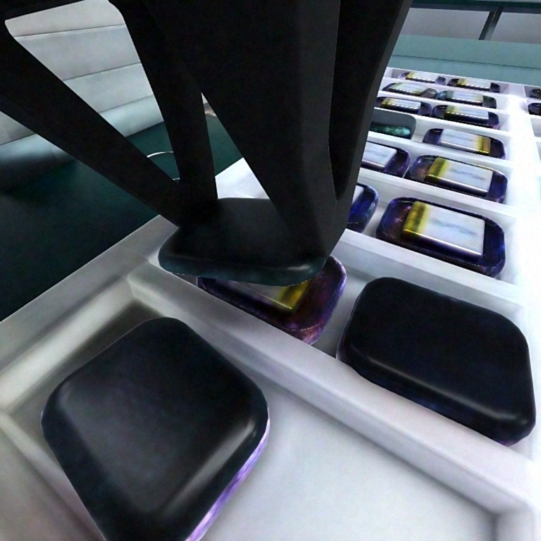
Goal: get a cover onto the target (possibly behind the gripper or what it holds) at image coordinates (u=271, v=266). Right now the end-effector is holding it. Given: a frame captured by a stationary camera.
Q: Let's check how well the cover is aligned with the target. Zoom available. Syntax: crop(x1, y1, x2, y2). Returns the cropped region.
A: crop(120, 130, 410, 420)
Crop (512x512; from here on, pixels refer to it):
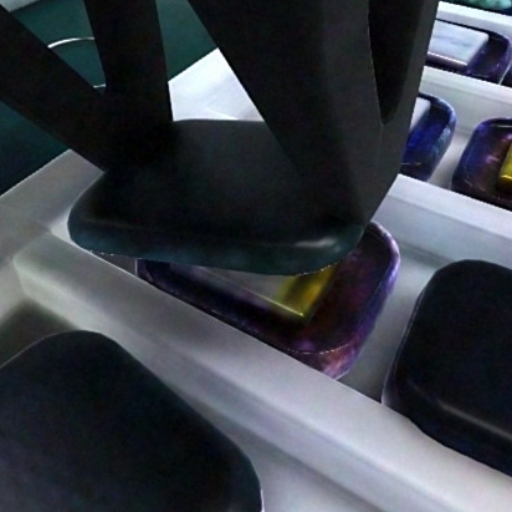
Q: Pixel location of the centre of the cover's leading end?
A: (230, 187)
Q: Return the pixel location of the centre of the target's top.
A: (267, 240)
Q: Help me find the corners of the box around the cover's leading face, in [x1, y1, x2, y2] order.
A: [41, 127, 391, 287]
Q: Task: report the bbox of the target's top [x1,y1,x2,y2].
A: [165, 179, 363, 319]
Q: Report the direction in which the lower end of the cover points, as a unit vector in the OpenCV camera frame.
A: [0.12, 0.77, 0.62]
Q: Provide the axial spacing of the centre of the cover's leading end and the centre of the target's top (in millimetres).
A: 17.7 mm
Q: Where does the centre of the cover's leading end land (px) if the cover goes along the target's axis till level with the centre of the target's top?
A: (233, 261)
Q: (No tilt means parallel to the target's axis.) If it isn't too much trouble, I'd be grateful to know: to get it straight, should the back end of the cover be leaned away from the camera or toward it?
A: Toward
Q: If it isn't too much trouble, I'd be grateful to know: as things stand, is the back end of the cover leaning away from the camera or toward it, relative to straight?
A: Away
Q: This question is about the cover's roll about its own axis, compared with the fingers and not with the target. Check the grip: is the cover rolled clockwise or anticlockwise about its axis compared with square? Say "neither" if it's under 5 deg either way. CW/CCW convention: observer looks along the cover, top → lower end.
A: anticlockwise
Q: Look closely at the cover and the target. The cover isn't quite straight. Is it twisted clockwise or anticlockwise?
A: anticlockwise
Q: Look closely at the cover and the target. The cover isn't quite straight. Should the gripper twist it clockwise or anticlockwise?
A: clockwise
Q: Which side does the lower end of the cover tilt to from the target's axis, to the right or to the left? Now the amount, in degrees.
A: right, 7.8 deg
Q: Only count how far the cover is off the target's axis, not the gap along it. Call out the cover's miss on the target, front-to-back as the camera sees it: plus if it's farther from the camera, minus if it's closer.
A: -5.6 mm
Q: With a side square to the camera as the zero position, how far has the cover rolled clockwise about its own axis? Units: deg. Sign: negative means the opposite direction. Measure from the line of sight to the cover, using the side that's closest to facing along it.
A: 27.4
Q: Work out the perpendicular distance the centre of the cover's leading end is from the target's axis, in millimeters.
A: 8.6 mm
